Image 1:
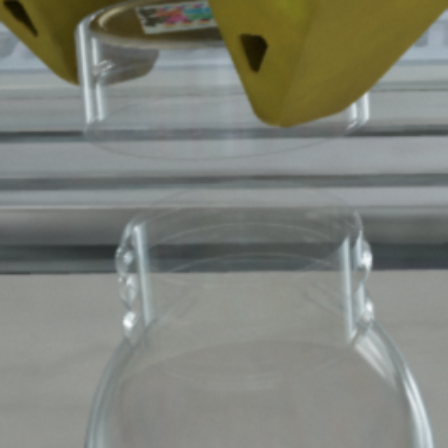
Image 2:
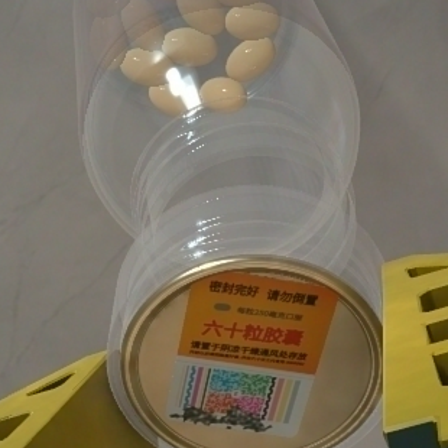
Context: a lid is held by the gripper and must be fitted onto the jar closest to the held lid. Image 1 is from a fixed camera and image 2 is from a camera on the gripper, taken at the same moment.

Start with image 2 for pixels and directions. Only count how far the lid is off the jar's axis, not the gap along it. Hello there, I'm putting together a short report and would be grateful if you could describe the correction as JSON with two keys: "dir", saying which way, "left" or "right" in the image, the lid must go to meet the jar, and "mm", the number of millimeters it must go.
{"dir": "right", "mm": 2}

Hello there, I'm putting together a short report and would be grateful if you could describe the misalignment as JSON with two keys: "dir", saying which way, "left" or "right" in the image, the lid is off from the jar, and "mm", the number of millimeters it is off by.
{"dir": "left", "mm": 2}

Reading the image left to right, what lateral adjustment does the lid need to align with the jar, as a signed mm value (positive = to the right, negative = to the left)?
+2 mm

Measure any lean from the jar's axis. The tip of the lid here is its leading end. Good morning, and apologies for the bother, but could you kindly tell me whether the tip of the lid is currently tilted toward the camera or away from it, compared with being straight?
Away

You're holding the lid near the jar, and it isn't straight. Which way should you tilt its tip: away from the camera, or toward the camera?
toward

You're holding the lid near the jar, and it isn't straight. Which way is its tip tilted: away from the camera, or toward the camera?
away

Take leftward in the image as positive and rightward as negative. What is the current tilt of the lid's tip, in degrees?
-7.5°

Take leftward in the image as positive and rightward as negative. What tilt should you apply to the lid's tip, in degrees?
7.5°
